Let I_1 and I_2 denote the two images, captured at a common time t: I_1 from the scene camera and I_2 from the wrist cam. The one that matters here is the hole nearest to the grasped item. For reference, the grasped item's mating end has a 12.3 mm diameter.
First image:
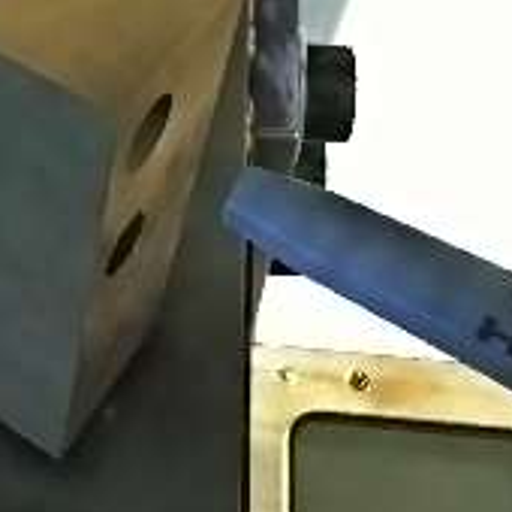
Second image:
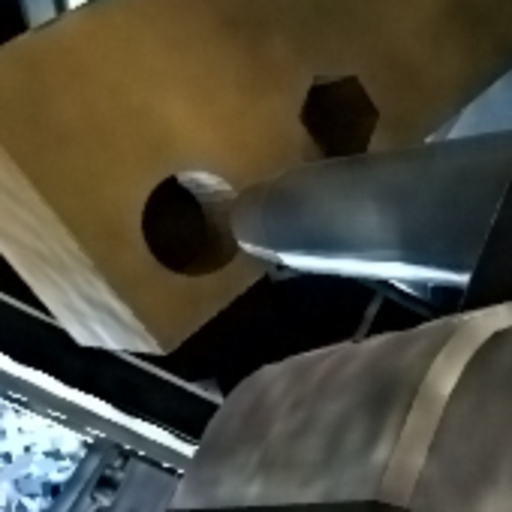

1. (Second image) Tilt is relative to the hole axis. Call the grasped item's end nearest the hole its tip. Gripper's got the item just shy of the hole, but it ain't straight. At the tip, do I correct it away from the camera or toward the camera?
Toward
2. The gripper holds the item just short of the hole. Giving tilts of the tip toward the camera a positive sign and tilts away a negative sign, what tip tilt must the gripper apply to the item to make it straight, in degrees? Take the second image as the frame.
+2°
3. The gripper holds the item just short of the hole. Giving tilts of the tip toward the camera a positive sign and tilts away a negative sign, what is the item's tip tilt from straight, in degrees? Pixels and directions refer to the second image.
-2°
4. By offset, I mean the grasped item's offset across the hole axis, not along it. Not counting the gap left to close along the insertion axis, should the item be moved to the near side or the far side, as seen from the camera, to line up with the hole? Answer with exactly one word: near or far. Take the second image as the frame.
near
